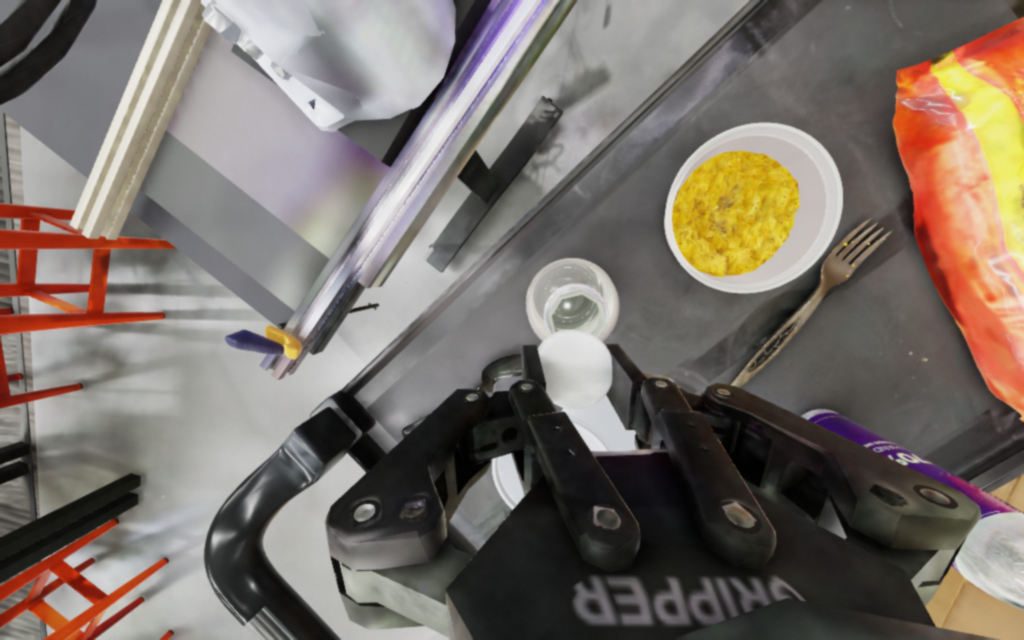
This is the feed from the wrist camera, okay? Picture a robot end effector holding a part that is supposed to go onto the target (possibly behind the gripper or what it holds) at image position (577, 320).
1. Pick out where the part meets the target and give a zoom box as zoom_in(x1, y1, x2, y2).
zoom_in(410, 220, 640, 450)
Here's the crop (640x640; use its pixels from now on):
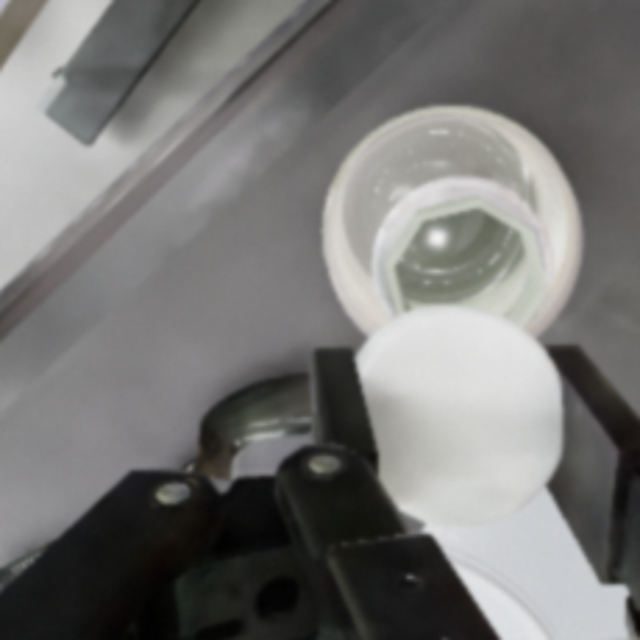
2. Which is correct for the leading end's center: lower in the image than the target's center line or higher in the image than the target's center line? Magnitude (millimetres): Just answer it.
lower, 19 mm
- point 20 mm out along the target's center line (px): [475, 300]
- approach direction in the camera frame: [0.11, -0.16, 0.98]
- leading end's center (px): [444, 407]
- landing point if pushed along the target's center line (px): [440, 383]
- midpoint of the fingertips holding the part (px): [440, 395]
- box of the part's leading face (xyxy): [342, 305, 546, 511]
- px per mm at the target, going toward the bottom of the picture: 5.5
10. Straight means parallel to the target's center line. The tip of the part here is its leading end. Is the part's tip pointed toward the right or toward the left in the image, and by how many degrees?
Toward the left, 7°
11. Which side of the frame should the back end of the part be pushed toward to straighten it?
Left
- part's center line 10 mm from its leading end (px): [455, 413]
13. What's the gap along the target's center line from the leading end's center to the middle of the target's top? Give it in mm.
Can't tell exactly when looking along the axis: probably 0 to 18 mm. A side view would help.
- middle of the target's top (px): [466, 279]
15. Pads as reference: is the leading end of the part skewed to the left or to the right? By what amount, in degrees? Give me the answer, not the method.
right, 1°
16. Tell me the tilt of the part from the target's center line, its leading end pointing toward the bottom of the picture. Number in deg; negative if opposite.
11
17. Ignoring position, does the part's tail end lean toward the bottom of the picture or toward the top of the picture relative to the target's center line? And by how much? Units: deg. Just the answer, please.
up, 11°
